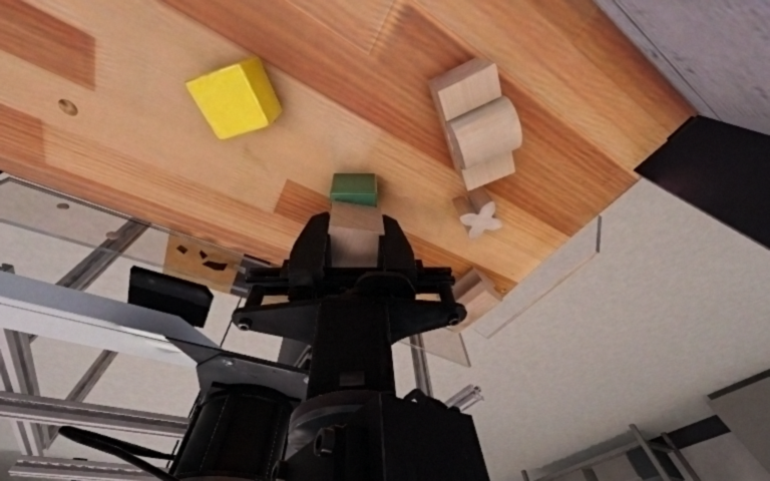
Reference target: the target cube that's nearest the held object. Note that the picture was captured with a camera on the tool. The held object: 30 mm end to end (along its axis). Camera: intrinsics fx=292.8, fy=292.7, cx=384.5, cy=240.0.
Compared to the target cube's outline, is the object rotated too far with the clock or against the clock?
with
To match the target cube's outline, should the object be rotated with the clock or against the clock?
against
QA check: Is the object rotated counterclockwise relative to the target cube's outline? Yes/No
No
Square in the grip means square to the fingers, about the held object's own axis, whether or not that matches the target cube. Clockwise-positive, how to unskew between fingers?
-8.5°
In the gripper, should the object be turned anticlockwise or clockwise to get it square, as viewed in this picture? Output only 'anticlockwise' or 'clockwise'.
anticlockwise
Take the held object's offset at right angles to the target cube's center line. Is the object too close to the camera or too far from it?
Too far
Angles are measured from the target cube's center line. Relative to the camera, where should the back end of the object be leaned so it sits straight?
Away from the camera
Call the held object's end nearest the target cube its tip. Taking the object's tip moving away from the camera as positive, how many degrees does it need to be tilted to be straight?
-2.5°
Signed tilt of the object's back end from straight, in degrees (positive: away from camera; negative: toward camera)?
-2.5°
